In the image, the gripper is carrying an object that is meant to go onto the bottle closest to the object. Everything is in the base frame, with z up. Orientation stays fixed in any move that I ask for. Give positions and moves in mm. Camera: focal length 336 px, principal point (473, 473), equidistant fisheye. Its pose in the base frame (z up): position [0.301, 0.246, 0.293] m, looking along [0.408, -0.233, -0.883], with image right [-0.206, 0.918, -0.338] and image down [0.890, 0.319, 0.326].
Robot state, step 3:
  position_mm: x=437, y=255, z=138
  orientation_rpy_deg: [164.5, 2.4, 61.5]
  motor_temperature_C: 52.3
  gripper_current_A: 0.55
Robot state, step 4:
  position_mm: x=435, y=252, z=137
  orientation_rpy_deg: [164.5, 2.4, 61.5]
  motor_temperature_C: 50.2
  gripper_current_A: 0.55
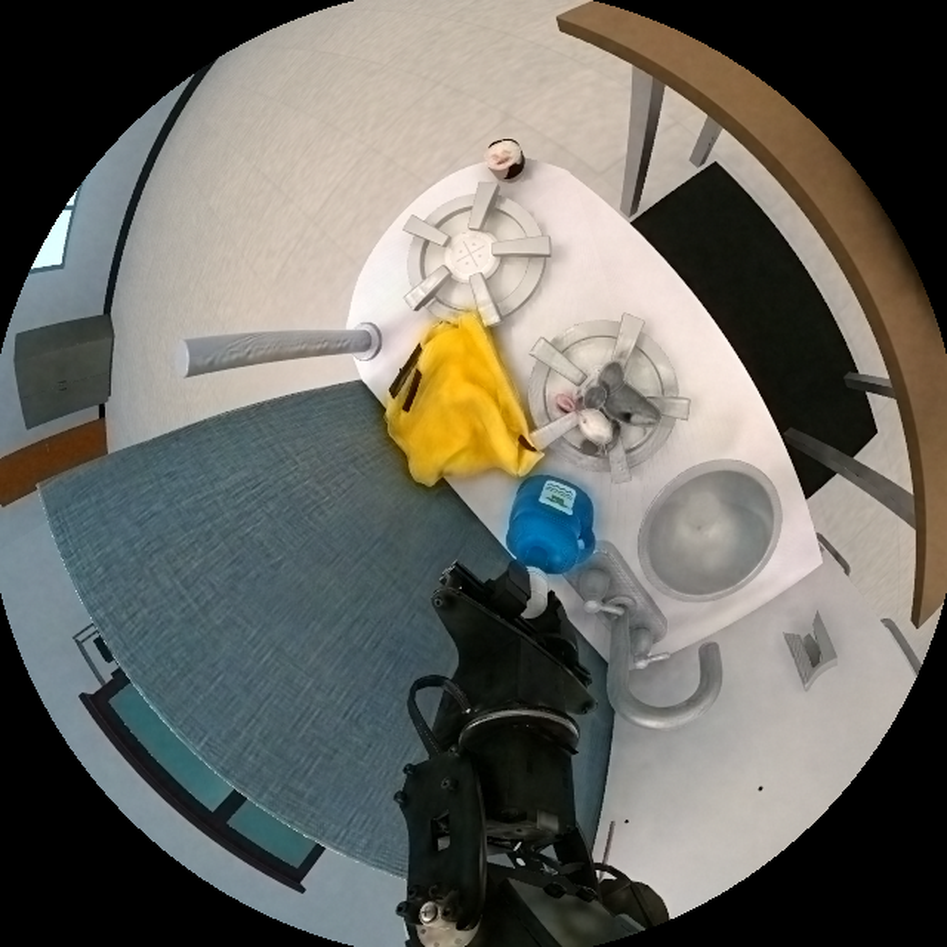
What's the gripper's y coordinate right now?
252 mm

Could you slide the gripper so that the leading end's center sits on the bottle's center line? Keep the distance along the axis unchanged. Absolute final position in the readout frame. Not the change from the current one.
x=434, y=252, z=137

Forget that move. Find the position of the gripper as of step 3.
x=437, y=255, z=138
